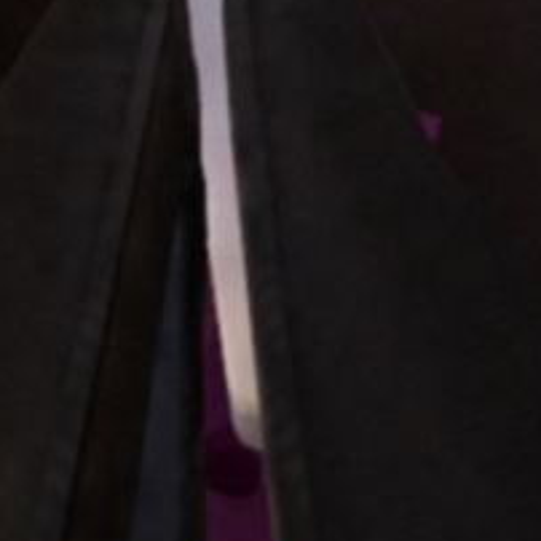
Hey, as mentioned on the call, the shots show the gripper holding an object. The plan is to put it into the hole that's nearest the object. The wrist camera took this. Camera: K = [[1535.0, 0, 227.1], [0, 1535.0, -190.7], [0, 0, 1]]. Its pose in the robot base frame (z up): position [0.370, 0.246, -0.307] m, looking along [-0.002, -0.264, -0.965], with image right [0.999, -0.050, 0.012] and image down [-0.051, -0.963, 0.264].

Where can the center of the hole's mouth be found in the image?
x=235, y=460

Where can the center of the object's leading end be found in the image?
x=263, y=425

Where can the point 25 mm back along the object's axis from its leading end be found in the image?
x=250, y=311

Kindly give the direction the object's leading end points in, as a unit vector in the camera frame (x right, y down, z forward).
[0.06, 0.69, 0.72]

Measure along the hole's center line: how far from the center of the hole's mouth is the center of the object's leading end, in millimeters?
4.3 mm

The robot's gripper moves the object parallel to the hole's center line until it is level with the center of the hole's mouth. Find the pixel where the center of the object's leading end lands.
x=263, y=441

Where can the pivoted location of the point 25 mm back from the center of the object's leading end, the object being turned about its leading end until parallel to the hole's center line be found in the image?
x=265, y=315

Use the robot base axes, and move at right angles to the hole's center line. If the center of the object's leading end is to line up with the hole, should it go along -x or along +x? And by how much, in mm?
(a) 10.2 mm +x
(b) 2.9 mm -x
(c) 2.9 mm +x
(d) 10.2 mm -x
b

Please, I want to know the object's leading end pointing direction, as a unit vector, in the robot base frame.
[0.03, -0.86, -0.51]

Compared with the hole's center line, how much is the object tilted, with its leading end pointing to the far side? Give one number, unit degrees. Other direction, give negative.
-1

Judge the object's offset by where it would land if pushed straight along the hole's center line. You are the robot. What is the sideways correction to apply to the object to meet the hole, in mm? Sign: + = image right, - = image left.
-2.8 mm

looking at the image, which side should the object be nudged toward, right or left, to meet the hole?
left

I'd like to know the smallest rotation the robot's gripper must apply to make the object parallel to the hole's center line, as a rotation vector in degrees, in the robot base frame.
[1, 2, -3]

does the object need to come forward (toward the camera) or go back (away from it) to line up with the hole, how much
forward, 1.9 mm

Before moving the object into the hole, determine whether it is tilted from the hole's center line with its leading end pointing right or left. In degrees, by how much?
3° right
